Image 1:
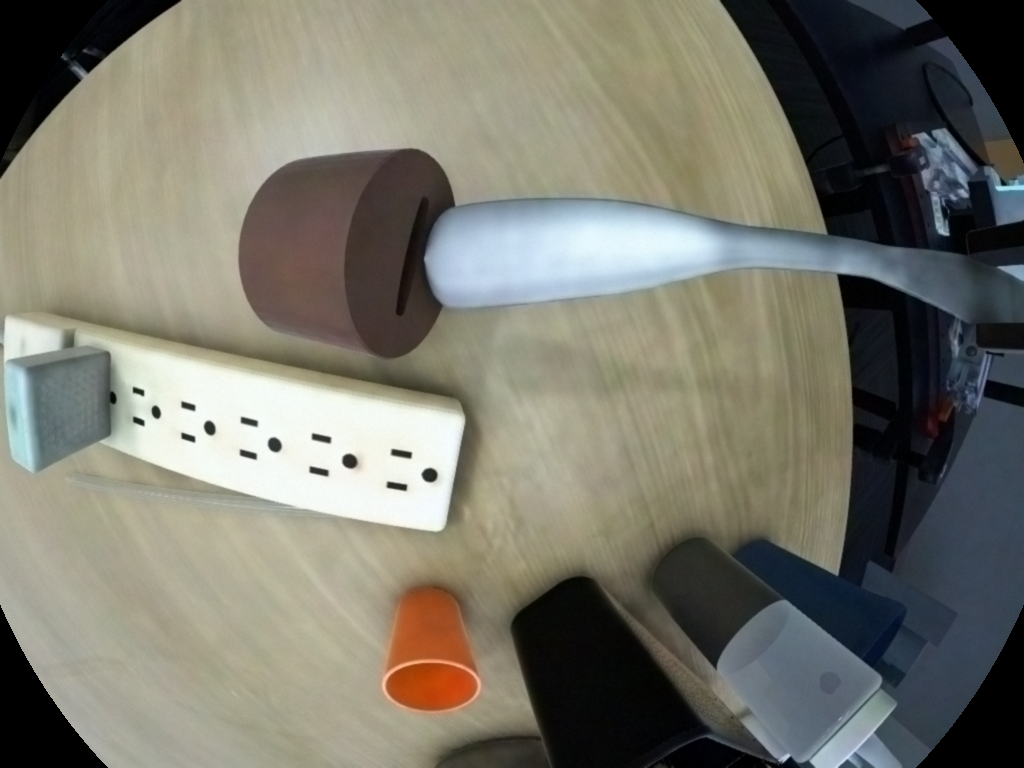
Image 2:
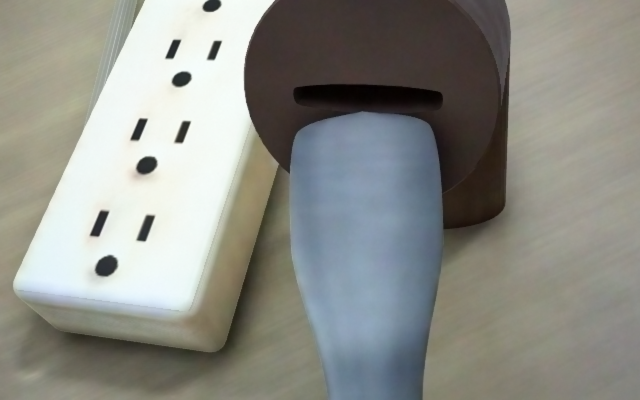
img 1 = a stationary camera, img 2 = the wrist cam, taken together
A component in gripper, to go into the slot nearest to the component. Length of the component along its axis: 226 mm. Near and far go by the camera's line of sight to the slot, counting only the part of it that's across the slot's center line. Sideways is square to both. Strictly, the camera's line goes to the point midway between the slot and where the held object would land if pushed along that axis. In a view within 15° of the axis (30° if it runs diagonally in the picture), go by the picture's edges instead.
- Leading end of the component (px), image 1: (425, 259)
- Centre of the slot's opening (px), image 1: (412, 255)
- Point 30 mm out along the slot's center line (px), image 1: (554, 275)
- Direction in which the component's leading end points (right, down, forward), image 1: [-0.98, -0.01, 0.20]
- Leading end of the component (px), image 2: (363, 115)
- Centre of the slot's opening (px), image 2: (366, 99)
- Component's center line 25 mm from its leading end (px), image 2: (364, 196)
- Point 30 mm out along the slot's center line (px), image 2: (321, 188)
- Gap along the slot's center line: 2 mm
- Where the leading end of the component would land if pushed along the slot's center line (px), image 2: (366, 110)
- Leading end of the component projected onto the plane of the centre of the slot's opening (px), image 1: (417, 258)
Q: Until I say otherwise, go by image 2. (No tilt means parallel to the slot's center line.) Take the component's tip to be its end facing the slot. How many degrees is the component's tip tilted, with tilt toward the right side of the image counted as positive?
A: -12°
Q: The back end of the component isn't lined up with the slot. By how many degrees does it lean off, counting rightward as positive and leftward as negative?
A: +12°
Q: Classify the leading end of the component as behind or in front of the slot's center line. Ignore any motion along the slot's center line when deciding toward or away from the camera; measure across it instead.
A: Behind
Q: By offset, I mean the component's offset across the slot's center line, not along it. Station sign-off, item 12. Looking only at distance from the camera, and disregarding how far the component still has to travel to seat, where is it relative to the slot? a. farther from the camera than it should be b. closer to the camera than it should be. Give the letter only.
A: a
